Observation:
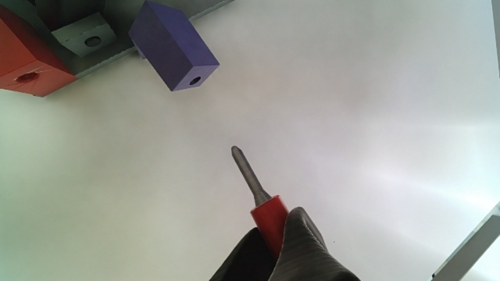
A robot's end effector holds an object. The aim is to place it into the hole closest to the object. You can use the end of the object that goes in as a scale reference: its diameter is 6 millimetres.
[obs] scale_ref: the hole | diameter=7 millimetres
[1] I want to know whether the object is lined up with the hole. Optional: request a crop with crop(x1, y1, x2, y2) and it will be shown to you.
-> crop(70, 30, 260, 220)
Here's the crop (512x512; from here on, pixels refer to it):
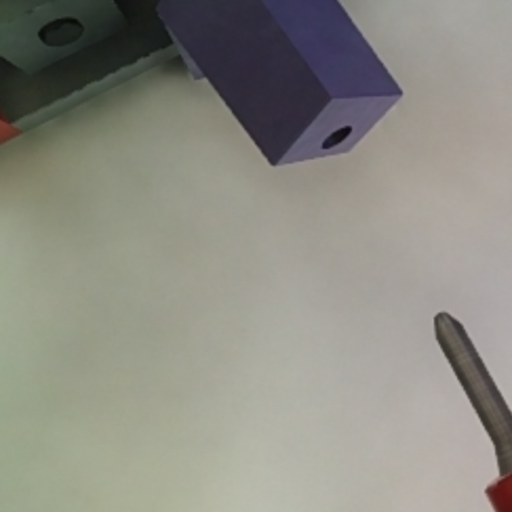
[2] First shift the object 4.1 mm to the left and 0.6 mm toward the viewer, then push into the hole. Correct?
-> Not yet. That move goes the wrong way. Swing the object's tail end 7° to the right and 17° away from the viewer, pivoting on its leading end. Shift the object 4.1 mm to the right and 0.6 mm toward the viewer. Then push it straight in.
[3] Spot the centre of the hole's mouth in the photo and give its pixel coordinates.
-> (336, 137)
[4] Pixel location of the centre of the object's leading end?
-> (439, 314)
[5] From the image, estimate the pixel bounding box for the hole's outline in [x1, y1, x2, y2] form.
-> [321, 126, 351, 149]
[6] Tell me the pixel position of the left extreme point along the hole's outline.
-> (321, 148)
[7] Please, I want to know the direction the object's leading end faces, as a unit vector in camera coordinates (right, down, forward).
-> [-0.49, -0.84, 0.23]
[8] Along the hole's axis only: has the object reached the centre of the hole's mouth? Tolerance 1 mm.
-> No
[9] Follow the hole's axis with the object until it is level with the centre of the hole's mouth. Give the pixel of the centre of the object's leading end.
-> (319, 150)
